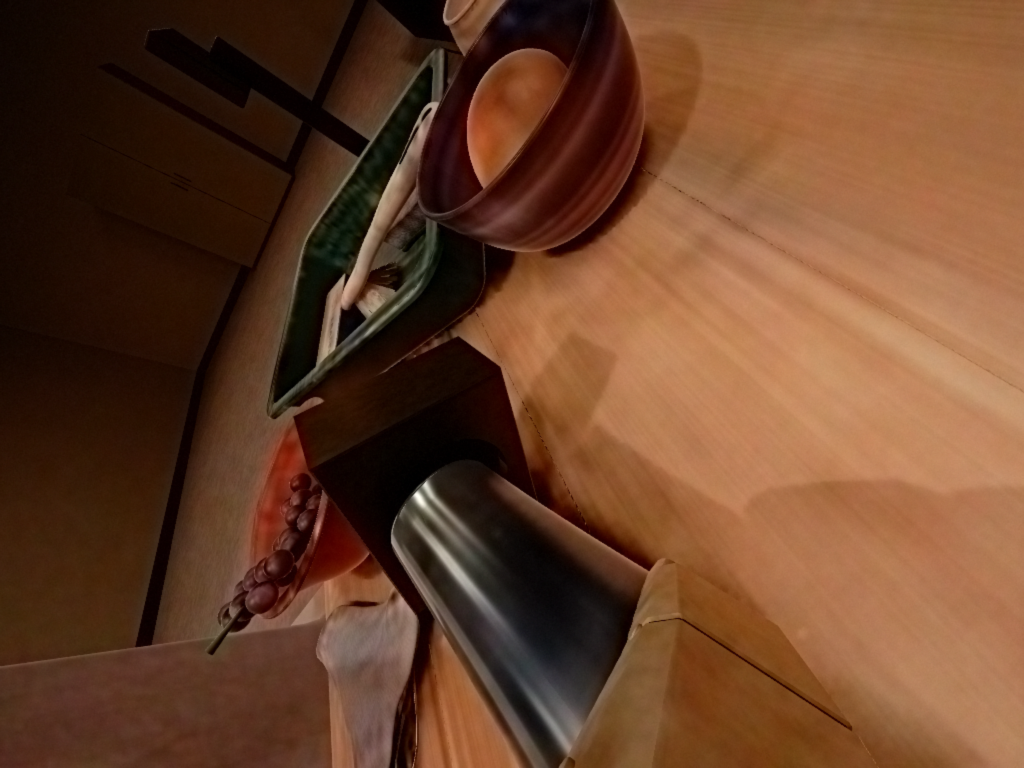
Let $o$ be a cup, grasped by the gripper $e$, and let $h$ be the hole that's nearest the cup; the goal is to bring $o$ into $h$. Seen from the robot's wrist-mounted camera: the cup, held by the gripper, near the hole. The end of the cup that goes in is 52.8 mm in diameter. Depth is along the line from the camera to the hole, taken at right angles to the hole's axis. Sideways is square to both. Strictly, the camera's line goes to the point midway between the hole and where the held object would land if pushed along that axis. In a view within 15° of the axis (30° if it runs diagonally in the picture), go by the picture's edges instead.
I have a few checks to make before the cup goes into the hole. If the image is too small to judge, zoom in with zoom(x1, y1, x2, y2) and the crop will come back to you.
zoom(210, 340, 590, 720)
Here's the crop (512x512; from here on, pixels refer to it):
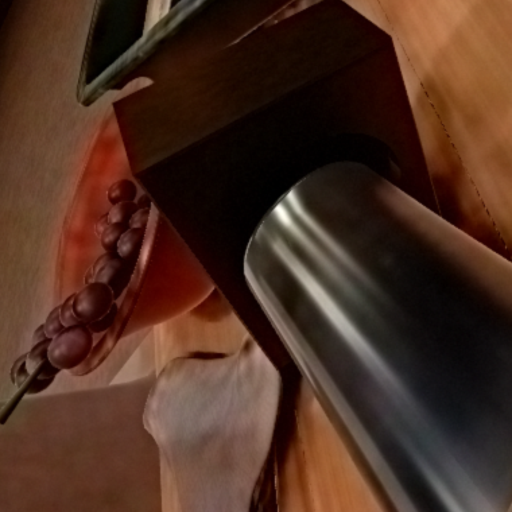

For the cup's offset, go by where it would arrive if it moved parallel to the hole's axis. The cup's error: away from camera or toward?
Toward the camera.

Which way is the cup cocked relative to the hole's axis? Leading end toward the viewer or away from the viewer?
toward

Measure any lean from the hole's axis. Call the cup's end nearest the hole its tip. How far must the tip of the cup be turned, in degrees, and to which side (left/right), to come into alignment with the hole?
8.8 degrees, right

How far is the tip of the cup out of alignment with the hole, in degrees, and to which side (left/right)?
8.8 degrees, left

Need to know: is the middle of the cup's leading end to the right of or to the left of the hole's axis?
left

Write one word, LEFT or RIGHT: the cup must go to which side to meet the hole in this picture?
RIGHT

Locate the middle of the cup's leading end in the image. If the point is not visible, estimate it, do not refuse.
[310, 223]

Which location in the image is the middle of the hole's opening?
[330, 205]

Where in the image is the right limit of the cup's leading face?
[366, 170]

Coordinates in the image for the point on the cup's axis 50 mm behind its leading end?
[427, 346]

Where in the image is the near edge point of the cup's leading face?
[286, 185]

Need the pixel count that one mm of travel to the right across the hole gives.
3.2

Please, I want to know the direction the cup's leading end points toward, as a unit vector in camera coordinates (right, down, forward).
[-0.69, -0.47, 0.55]

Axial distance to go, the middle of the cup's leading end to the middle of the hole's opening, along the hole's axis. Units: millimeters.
7.1 mm

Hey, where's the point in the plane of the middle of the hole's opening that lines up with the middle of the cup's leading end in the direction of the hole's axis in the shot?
[301, 209]

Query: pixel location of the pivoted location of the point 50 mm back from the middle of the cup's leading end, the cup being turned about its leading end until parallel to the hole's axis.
[393, 354]
